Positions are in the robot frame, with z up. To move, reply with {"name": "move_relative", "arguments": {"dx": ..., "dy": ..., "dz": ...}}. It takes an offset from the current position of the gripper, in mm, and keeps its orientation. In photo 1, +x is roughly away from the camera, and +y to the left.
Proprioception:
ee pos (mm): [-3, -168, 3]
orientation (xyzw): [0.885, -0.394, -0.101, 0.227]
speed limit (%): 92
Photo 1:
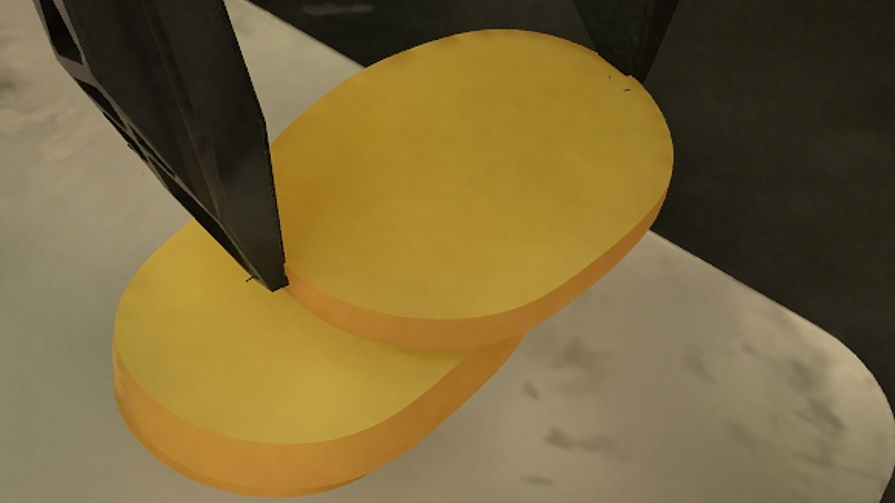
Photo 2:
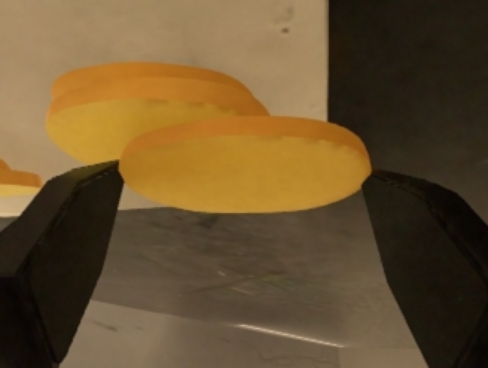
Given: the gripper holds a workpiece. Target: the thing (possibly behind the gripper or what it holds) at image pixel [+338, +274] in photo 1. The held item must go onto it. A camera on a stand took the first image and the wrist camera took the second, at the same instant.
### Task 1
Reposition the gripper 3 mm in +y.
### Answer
{"name": "move_relative", "arguments": {"dx": 0, "dy": 3, "dz": 0}}
